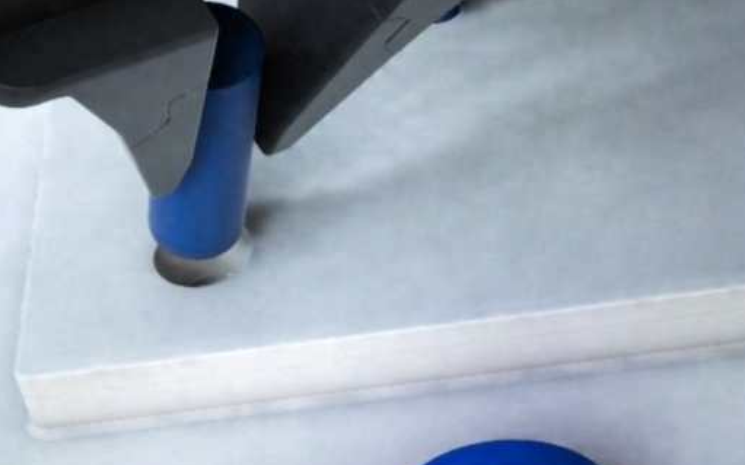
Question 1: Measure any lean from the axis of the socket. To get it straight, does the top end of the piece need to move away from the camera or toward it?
Away

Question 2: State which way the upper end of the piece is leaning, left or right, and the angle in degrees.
Right, 10 degrees

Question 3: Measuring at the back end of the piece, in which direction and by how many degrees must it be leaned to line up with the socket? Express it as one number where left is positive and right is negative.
+10°
